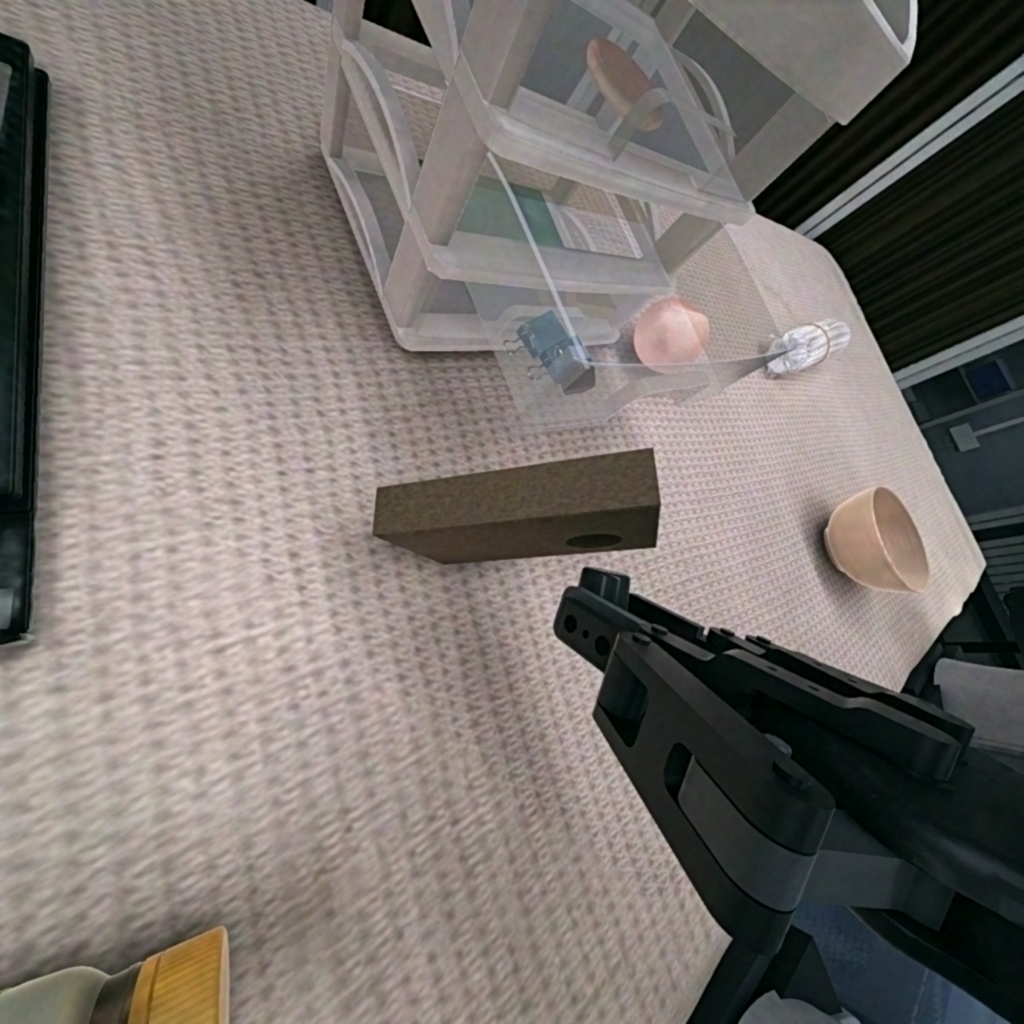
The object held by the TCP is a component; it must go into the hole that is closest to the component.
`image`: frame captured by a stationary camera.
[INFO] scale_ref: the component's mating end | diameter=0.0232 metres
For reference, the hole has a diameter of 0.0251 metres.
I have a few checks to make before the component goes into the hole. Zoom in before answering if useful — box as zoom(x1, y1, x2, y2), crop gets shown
zoom(530, 480, 670, 620)
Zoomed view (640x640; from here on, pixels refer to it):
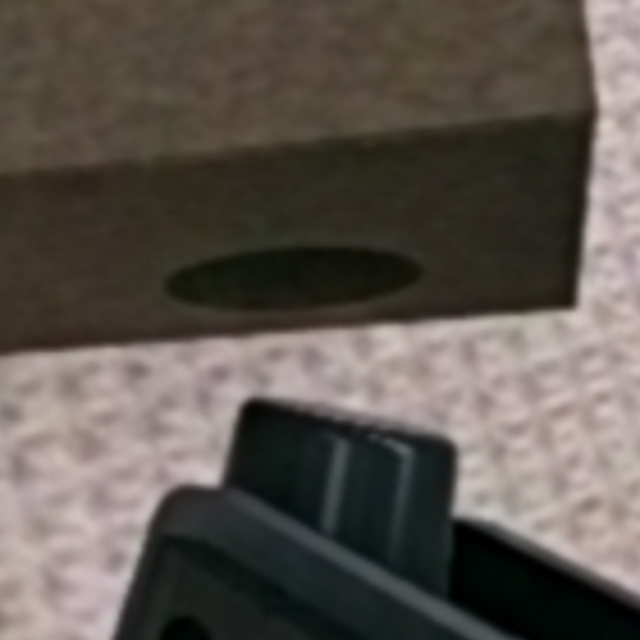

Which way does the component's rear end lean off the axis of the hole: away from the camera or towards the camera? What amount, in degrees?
Away, 14 degrees

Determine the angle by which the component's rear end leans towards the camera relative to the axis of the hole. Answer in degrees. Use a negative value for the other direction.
-14

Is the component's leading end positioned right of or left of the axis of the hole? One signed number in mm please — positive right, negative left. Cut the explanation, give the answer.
4.4

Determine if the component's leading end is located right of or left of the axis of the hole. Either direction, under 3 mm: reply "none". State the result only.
Right

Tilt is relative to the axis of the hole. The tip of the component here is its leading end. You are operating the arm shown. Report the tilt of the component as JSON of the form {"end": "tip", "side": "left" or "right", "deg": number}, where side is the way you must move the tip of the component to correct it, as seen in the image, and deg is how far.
{"end": "tip", "side": "left", "deg": 15}

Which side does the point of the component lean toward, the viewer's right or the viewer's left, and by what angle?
The viewer's right, 15°

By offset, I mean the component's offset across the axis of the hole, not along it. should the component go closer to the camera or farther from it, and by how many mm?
farther from the camera, 3.8 mm

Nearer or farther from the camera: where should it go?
farther

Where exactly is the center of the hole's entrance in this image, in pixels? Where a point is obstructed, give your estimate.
(291, 281)

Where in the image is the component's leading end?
(350, 415)

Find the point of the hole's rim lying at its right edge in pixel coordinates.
(423, 272)

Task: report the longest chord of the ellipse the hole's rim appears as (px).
260 px

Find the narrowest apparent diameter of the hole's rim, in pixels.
62 px

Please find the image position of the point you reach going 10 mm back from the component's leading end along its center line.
(330, 520)

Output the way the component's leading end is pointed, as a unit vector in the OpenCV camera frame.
[0.19, -0.98, 0.03]

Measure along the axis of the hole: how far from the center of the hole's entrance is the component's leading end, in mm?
14.2 mm

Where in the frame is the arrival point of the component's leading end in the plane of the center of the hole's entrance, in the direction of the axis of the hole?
(337, 268)

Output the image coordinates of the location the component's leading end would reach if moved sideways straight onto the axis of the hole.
(303, 424)
